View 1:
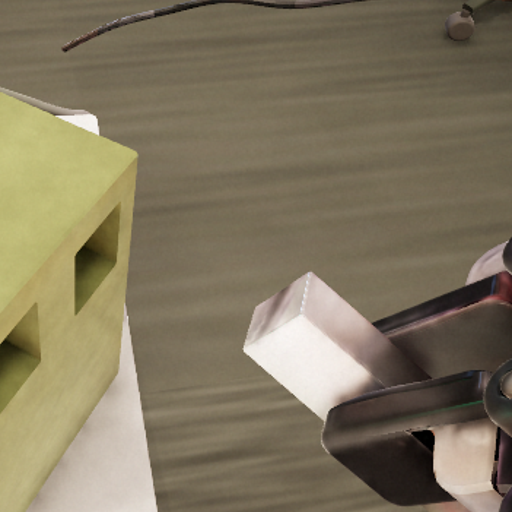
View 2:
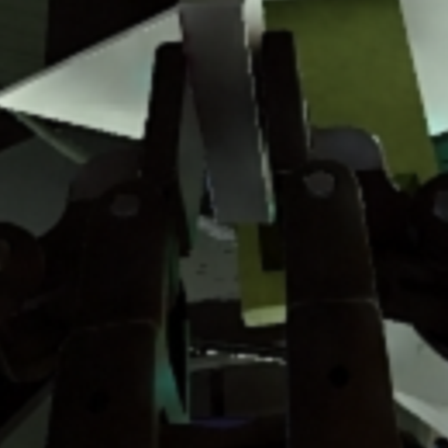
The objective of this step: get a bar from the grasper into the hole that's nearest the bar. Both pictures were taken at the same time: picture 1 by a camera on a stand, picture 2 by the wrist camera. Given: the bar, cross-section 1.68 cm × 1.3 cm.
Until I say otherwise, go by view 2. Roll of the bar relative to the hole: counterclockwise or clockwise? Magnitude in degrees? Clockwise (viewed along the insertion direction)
clockwise, 12 degrees

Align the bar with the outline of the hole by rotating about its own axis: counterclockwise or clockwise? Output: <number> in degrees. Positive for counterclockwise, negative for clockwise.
+12

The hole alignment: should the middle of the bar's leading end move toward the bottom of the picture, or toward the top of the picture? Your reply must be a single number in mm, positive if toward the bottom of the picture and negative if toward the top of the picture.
+0.8

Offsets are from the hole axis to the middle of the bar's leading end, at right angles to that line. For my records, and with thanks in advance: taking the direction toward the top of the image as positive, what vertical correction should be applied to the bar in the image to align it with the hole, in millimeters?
-0.8 mm

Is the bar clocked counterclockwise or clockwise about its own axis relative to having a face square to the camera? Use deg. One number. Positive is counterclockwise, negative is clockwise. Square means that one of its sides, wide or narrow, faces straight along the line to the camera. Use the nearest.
-16

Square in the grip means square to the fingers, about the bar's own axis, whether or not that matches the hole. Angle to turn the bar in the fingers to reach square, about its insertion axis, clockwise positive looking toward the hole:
-11°

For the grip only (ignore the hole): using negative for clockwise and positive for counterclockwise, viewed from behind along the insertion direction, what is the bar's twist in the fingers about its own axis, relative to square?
-11°

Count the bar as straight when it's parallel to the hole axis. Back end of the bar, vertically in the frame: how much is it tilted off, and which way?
28°, up
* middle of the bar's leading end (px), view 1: (275, 309)
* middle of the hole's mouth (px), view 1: (97, 259)
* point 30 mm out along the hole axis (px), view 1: (232, 328)
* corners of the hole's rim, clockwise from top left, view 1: (121, 199), (116, 263), (74, 317), (74, 255)
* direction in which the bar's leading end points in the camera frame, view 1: [-0.75, -0.66, -0.06]
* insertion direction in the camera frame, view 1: [-0.85, -0.39, 0.35]
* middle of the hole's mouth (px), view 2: (289, 226)
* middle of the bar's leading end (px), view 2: (249, 193)
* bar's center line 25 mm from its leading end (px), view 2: (237, 110)
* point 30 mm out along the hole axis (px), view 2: (292, 201)
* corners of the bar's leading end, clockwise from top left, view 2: (228, 163), (281, 165), (273, 226), (214, 223)
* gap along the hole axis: 35.1 mm
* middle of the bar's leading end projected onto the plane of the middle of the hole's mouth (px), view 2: (252, 223)
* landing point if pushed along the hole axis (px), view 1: (121, 234)

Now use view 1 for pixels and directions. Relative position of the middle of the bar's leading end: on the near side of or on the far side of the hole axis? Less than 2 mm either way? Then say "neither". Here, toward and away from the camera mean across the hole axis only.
far side

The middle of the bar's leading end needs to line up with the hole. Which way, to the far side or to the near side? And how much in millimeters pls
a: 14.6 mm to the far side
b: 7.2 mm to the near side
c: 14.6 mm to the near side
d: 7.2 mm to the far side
b

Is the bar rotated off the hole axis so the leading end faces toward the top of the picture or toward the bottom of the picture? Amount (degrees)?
up, 14 degrees

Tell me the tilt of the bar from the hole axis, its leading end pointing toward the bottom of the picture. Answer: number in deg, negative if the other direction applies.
-14
